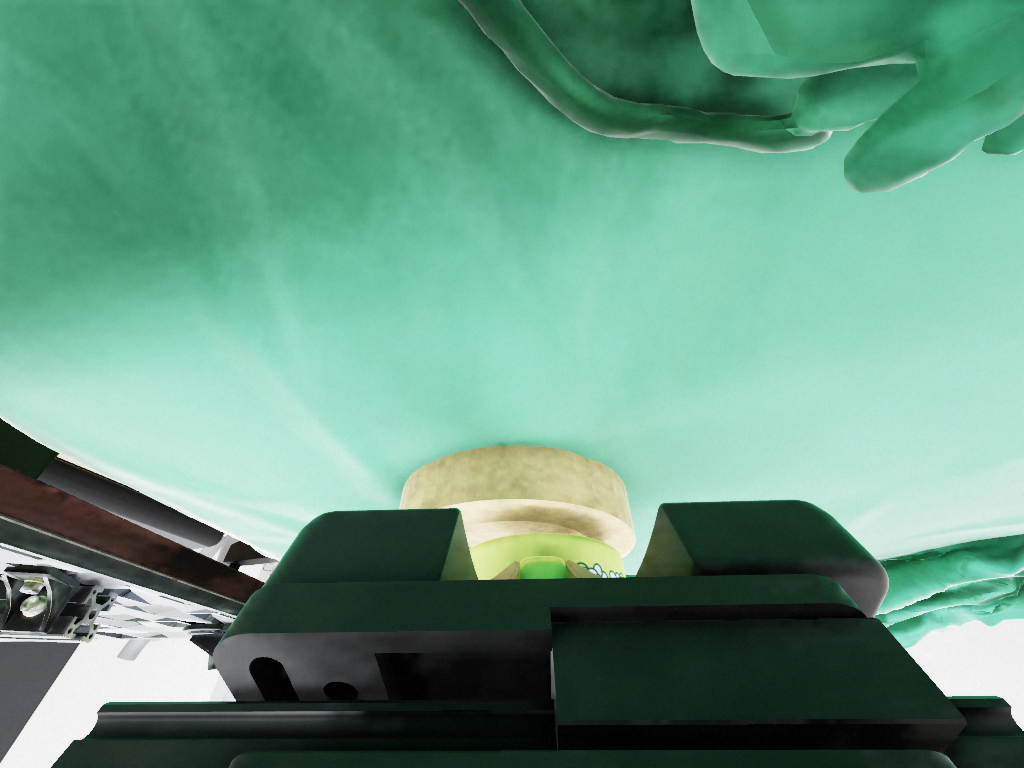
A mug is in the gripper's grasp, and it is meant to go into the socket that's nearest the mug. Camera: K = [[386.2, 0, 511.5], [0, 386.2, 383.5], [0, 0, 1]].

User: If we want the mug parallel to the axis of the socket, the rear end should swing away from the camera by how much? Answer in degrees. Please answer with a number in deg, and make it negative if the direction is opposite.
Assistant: 0
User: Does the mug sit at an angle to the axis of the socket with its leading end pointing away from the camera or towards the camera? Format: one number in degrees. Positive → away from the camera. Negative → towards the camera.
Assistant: 0
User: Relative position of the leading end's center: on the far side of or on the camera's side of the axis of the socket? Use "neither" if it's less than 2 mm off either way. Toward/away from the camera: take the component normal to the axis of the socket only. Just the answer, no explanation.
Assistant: camera's side
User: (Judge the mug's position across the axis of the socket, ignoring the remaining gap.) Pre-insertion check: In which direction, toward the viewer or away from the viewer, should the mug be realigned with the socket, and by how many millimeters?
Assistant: Away from the viewer, 22 mm
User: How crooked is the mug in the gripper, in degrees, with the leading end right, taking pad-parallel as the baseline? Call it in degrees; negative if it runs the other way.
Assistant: 0
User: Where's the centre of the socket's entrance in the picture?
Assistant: (514, 550)
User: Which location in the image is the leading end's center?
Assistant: (539, 560)
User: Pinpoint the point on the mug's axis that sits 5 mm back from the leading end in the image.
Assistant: (539, 570)
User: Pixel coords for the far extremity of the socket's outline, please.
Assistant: (516, 571)
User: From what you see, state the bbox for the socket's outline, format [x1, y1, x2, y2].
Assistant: [437, 521, 591, 571]
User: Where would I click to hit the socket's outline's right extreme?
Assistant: (591, 549)
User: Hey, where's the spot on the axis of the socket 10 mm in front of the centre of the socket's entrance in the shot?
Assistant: (514, 568)
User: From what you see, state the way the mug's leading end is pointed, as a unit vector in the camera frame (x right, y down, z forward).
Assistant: [0.00, -0.75, 0.66]
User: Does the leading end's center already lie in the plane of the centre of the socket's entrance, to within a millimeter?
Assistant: no
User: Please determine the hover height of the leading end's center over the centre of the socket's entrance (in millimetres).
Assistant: 12 mm
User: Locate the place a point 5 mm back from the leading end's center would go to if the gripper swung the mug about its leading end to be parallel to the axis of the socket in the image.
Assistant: (539, 570)
